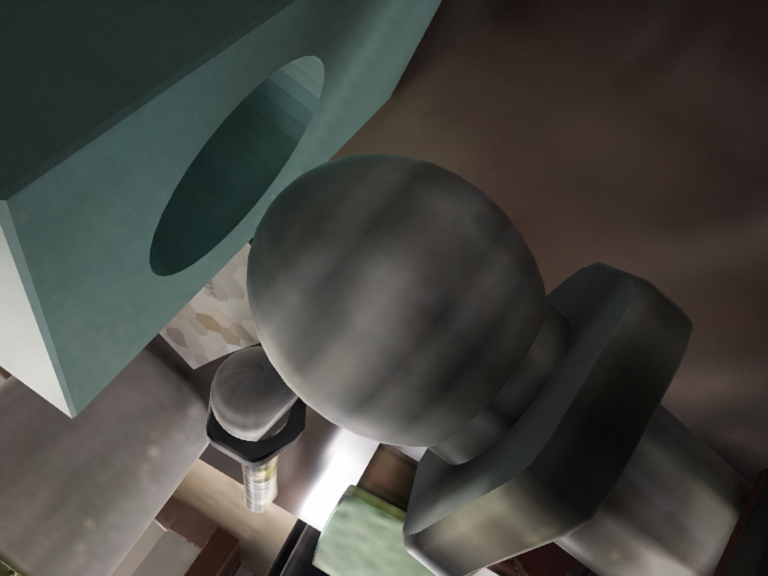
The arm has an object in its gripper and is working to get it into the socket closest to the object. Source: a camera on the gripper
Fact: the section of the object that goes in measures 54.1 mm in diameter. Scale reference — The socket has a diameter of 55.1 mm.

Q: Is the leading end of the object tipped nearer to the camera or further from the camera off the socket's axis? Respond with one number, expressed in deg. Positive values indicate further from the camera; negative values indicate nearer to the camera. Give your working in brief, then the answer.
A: Leading end at [277, 201]
50 mm back along its center line: [469, 359]
If it were straight, that would be at [474, 352]
The difference has a component of 0.5 px nearer to the camera
At about 1.13 px/mm, that's 0.5 / 1.13 = 0.4 mm
Its tail end leans asin(0.4 / 50) = 0° that way
So: 0
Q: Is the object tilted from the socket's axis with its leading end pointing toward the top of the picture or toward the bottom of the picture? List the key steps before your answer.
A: Leading end at [277, 201]
50 mm back along its center line: [469, 359]
If it were straight, that would be at [474, 352]
The difference has a component of 8.7 px toward the bottom of the picture
At about 4.92 px/mm, that's 8.7 / 4.92 = 1.8 mm
Its tail end leans asin(1.8 / 50) = 2° that way, so its leading end points toward the top of the picture
So: up
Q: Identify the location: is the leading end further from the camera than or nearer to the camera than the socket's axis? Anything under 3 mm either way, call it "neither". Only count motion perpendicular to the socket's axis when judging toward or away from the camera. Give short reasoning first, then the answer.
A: Leading end at [277, 201], socket at [243, 171]
Gap along the axis ≈ 10.5 mm
Pushed straight in, it lands at [235, 169]
Its miss has a component of 7.6 px nearer to the camera
Scale that way ≈ 1.39 px/mm
Offset = 7.6 / 1.39 = 5.5 mm
So: nearer
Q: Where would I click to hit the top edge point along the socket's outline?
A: [323, 66]
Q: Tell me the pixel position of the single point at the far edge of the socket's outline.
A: [267, 190]
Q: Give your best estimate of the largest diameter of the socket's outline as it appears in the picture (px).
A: 270 px
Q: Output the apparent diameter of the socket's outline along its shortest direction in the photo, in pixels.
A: 77 px
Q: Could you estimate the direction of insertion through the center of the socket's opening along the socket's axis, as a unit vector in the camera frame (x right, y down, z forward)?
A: [-0.79, -0.61, -0.04]
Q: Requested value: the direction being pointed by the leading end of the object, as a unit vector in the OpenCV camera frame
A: [-0.77, -0.64, -0.03]
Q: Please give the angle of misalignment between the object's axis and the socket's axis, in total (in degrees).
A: 2°
